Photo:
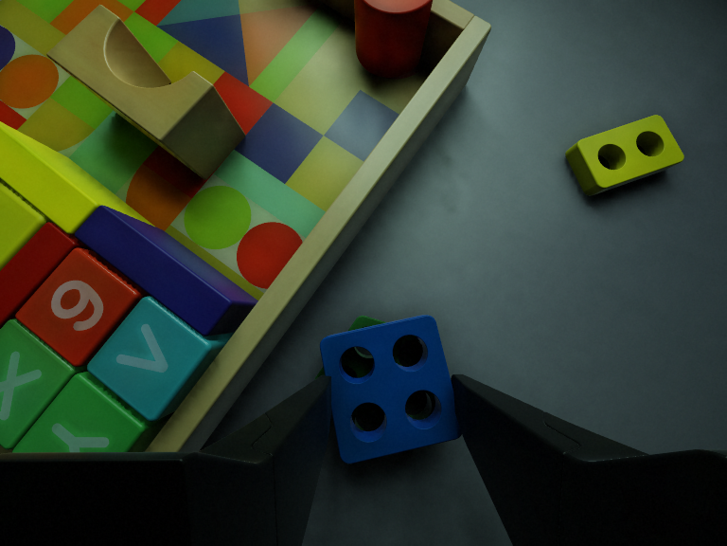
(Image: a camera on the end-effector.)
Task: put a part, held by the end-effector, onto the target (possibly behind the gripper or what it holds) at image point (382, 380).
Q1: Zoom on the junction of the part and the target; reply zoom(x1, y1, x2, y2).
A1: zoom(280, 290, 500, 510)
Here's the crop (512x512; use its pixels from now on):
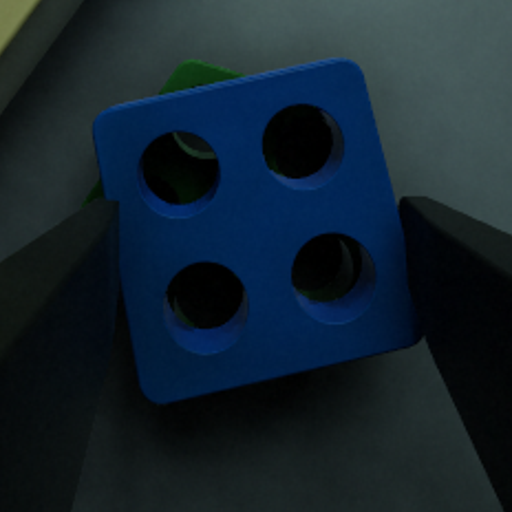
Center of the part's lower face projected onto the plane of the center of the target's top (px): (248, 206)
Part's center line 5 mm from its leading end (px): (253, 219)

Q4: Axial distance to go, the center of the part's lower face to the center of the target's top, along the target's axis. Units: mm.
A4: Can't tell exactly from nearly end-on: roughly 0 to 6 mm. A side view would help.

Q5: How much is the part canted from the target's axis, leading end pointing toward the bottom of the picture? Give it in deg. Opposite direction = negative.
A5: 0
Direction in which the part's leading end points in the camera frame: [0.00, 0.15, 0.99]

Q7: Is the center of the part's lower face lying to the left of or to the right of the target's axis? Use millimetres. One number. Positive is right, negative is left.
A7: 2.0

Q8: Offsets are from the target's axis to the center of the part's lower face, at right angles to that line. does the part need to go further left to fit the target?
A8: yes

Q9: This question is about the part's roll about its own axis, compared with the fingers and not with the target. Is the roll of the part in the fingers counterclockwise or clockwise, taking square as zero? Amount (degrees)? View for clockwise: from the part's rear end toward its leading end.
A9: Counterclockwise, 12°

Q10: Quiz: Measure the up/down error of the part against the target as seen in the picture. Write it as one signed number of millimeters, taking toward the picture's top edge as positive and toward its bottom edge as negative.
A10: +0.7 mm

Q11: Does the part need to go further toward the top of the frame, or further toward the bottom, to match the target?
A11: Further toward the bottom
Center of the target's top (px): (237, 211)
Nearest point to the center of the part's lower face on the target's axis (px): (239, 216)
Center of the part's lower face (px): (250, 212)

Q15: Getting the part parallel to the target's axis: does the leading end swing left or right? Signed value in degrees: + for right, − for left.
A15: 0
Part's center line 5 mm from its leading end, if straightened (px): (253, 219)
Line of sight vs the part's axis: 14°
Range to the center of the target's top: 11.9 cm
